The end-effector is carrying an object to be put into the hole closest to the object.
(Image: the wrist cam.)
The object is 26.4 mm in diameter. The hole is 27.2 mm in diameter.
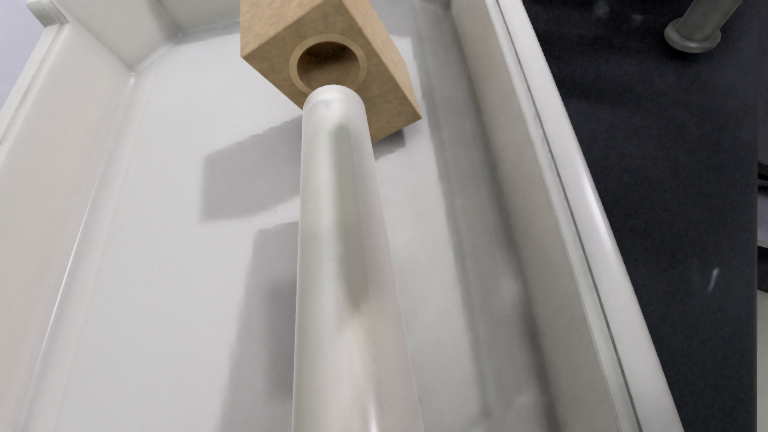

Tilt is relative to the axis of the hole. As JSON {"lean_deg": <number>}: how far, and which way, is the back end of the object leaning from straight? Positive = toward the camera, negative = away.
{"lean_deg": 15.0}

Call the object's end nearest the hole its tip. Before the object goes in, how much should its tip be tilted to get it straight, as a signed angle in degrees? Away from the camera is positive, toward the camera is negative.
-15.0°

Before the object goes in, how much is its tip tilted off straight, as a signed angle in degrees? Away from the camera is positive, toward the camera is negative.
+15.0°

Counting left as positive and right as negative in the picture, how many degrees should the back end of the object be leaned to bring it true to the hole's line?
-2.6°

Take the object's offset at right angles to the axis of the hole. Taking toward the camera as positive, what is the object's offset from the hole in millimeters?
-6.8 mm

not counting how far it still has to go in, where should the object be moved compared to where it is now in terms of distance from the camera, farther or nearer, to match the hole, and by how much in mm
nearer, 6.8 mm
